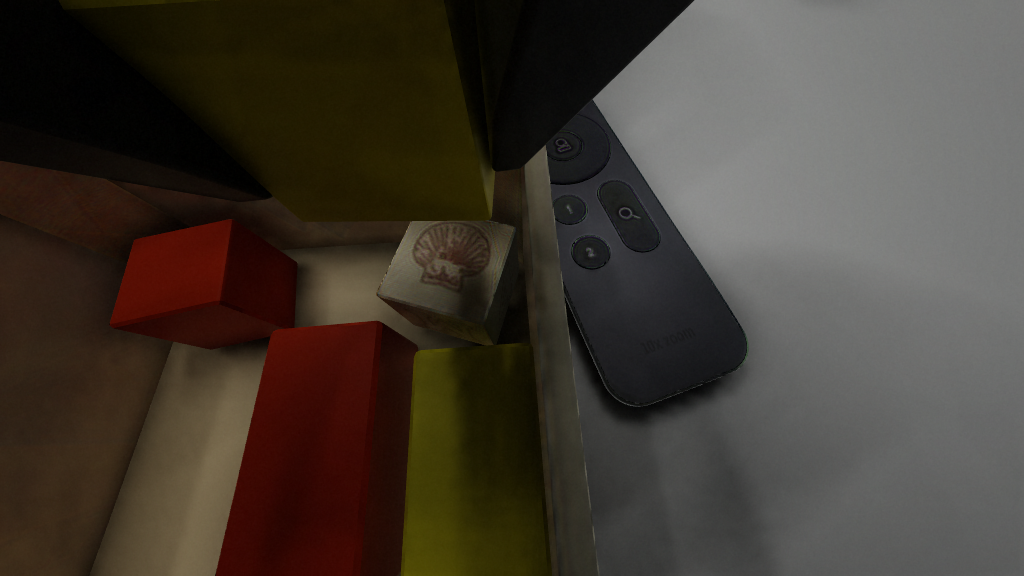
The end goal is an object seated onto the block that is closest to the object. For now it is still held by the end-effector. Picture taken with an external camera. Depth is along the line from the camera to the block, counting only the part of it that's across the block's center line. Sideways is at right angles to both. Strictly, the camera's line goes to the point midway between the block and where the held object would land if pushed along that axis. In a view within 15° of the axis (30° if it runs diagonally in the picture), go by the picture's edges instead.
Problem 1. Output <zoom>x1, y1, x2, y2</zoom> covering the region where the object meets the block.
<zoom>170, 0, 610, 440</zoom>
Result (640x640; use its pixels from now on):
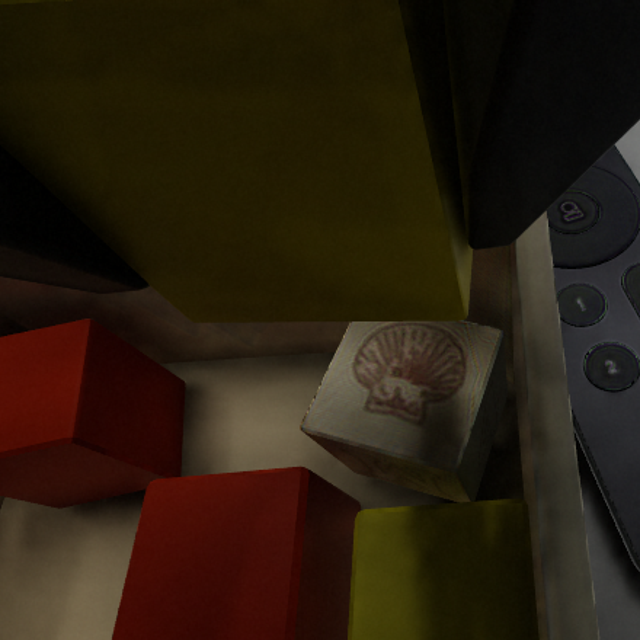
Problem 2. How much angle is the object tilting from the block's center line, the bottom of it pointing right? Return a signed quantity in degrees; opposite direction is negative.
0
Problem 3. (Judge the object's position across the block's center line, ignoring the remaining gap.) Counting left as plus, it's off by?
-3 mm
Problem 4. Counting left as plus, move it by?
3 mm
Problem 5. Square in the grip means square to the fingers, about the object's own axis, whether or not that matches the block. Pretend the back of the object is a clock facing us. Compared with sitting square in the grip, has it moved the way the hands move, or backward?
It has moved the way the hands move, 11°.
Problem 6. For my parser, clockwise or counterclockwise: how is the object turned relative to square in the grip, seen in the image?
clockwise
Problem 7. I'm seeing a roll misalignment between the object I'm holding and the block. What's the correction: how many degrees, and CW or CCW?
14° CW
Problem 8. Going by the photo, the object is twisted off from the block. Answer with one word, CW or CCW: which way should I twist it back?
CW
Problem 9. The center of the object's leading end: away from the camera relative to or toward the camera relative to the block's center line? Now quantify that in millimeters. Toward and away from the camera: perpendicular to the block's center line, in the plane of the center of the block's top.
away, 2 mm
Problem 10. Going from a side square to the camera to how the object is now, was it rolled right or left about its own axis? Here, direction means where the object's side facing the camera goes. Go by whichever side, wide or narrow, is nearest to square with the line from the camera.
left
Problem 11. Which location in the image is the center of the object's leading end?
(349, 217)
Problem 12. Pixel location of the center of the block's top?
(404, 376)
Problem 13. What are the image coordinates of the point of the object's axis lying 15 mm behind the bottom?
(285, 75)
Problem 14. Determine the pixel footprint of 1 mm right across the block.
5.6
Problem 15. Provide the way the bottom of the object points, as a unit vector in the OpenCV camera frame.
[0.06, 0.39, 0.92]
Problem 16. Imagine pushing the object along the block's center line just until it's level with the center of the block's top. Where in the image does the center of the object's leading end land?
(414, 364)
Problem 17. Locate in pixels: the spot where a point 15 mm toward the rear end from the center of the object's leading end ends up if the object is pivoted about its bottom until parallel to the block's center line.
(287, 76)
